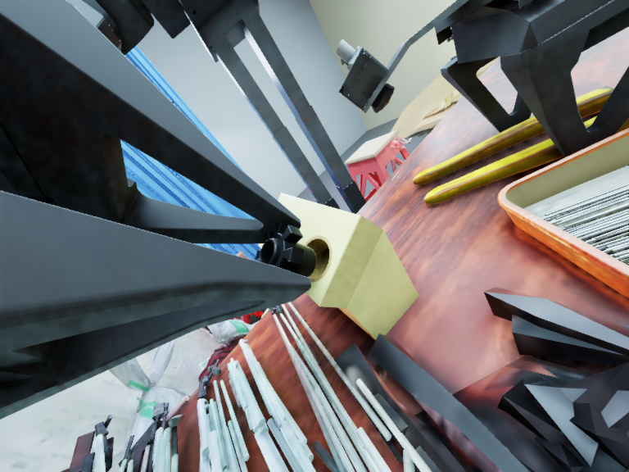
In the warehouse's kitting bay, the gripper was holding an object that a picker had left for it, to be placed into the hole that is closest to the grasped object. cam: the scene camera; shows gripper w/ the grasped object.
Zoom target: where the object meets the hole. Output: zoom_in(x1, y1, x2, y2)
zoom_in(250, 220, 350, 320)
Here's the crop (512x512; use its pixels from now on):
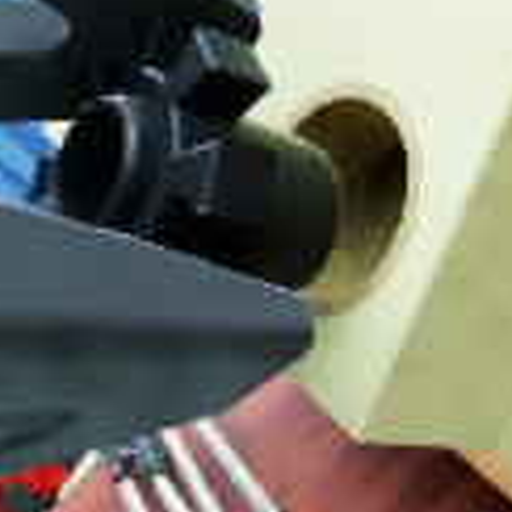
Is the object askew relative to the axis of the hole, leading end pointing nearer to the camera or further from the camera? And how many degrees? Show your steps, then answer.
Leading end at (292, 221)
20 mm back along its center line: (85, 169)
If it were straight, that would be at (88, 168)
The difference has a component of 2.3 px further from the camera
At about 6.71 px/mm, that's 2.3 / 6.71 = 0.3 mm
Its back end leans asin(0.3 / 20) = 1° that way, so its leading end points nearer to the camera
Answer: Nearer, 1°
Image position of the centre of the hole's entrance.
(329, 195)
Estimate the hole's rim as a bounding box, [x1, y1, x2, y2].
[261, 96, 408, 300]
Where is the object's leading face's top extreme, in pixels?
(314, 143)
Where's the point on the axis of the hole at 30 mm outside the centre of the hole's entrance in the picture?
(9, 101)
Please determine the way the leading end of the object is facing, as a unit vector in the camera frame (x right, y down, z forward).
[0.72, 0.28, 0.63]
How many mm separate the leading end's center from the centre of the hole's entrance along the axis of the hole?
2.6 mm
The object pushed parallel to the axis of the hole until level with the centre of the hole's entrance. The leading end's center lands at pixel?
(314, 227)
